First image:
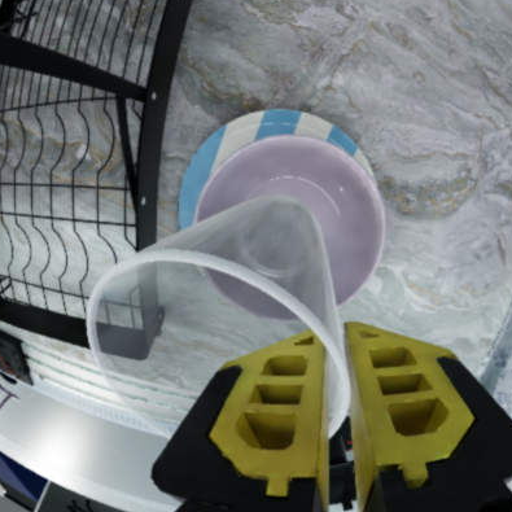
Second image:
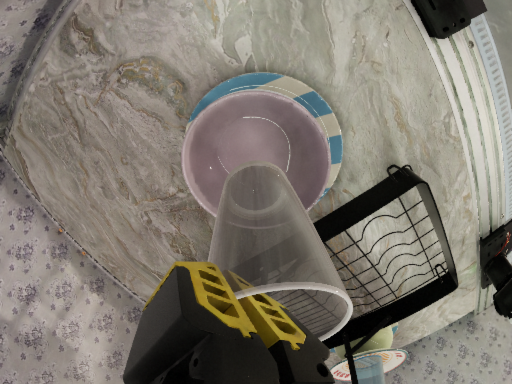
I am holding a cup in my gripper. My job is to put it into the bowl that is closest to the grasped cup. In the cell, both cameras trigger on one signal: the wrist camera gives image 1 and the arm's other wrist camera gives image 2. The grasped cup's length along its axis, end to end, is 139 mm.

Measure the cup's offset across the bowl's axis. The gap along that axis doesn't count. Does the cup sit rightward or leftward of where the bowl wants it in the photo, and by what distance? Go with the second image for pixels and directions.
Rightward, 5 mm

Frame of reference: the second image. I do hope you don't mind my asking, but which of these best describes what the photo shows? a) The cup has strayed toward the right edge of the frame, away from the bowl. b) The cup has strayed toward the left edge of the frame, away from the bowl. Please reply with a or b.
a

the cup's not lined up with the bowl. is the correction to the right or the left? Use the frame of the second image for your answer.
to the left

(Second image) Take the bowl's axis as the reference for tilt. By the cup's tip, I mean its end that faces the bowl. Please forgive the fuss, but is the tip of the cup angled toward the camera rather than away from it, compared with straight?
Yes

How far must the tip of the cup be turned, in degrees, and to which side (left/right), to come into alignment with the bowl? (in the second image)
9 degrees, right

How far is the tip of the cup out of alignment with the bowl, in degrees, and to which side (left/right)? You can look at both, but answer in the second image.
9 degrees, left

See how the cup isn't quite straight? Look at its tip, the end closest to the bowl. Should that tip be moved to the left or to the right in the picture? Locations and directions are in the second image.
Right

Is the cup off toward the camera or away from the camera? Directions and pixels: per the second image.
away from the camera

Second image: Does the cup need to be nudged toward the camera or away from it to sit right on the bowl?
Toward it

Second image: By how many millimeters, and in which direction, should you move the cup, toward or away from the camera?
10 mm toward the camera
